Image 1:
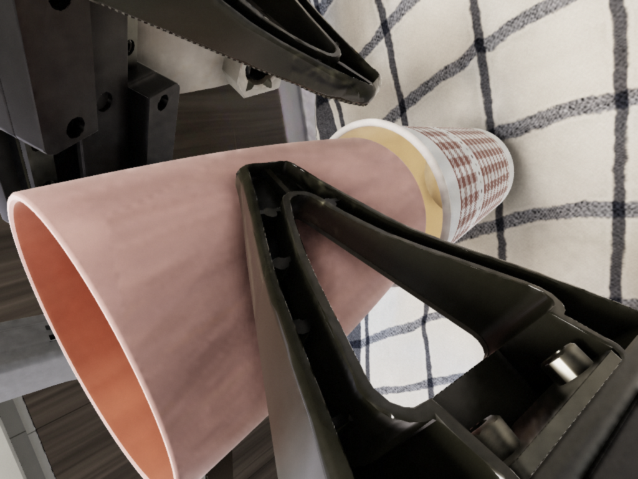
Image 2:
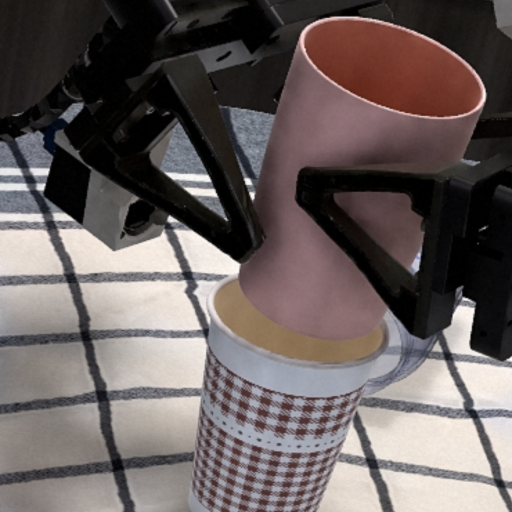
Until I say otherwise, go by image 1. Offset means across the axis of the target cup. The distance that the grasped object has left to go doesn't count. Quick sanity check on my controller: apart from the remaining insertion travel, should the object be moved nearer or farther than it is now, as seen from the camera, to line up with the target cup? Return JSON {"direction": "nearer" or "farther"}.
{"direction": "farther"}
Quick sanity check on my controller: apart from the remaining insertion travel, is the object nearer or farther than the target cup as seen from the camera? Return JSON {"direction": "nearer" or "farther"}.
{"direction": "nearer"}
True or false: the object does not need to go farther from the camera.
False
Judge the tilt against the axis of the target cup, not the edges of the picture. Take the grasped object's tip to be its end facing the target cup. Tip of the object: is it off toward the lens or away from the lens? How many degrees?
Away from the lens, 3°
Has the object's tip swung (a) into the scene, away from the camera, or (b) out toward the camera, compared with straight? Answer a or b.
a
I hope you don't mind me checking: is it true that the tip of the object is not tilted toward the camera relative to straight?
Yes
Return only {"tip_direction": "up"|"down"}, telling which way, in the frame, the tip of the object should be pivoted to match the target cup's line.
{"tip_direction": "down"}
